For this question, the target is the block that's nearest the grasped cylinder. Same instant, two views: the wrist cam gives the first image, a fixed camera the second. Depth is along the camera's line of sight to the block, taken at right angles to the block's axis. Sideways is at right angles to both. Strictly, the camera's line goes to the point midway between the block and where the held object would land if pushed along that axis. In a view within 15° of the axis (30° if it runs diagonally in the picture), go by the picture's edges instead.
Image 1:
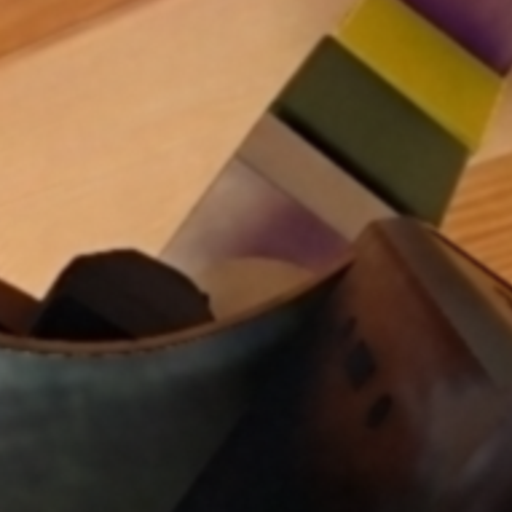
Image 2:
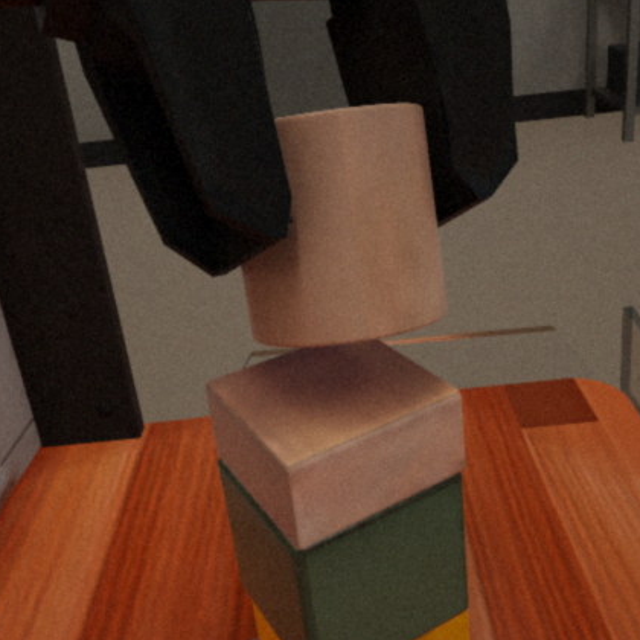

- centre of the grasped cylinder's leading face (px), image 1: [257, 359]
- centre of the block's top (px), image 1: [267, 293]
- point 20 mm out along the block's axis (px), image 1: [220, 374]
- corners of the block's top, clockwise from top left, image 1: [234, 150], [416, 291], [295, 417], [128, 294]
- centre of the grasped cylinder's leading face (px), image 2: [349, 324]
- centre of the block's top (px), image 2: [327, 385]
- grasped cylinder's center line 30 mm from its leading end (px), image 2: [321, 120]
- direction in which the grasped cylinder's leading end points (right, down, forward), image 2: [0.14, 0.98, 0.13]
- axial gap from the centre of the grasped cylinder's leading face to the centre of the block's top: 1.00 cm
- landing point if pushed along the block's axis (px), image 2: [355, 383]
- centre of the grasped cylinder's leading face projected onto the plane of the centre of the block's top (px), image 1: [278, 320]

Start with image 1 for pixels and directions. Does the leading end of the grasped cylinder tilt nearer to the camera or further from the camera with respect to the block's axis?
further

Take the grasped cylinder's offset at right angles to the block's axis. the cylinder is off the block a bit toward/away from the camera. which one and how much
away, 3.0 mm

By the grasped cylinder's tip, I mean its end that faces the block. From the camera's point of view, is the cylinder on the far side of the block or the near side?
The far side
